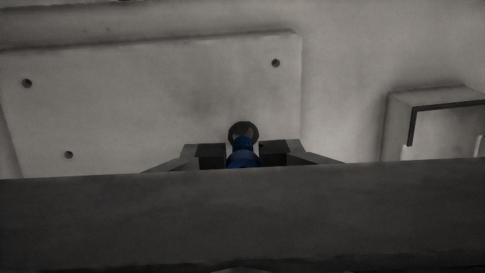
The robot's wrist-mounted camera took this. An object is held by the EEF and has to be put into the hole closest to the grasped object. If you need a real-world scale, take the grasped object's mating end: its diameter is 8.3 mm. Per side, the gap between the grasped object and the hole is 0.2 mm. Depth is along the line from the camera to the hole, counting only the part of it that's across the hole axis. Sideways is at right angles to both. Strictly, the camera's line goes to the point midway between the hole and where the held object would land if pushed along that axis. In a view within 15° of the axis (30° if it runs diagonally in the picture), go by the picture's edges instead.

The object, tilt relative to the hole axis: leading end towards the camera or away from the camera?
Away
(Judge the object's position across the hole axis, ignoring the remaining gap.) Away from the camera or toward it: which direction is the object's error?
Away from the camera.
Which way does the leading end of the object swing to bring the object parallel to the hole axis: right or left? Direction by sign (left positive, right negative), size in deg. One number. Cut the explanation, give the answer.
8
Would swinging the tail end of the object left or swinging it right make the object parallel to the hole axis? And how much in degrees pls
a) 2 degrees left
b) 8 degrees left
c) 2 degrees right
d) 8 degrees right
d
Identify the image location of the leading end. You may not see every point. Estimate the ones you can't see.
(242, 144)
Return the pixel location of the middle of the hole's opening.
(243, 135)
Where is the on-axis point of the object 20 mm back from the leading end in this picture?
(242, 164)
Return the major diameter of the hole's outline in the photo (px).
22 px
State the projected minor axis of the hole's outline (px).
19 px
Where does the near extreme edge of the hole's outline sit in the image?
(239, 126)
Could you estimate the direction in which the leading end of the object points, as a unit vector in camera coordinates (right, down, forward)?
[0.00, -0.34, 0.94]
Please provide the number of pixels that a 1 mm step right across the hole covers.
2.4
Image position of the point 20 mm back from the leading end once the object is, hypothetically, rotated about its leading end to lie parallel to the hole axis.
(252, 167)
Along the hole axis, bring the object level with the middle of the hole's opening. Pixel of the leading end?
(241, 140)
